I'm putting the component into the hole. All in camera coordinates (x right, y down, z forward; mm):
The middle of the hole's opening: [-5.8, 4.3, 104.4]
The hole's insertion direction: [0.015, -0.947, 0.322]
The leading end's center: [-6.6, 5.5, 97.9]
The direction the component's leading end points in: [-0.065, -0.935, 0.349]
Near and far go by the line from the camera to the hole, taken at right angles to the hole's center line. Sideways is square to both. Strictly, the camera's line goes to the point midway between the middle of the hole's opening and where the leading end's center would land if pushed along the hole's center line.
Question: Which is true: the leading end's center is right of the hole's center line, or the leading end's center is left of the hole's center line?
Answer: left
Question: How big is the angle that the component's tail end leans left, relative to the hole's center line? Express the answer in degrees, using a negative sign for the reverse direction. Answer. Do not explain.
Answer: -4
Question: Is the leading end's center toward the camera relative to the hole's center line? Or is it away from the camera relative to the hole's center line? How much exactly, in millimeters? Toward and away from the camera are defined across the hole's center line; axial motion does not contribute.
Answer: toward, 5.6 mm
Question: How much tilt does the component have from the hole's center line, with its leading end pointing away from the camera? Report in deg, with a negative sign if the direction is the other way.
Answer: 2
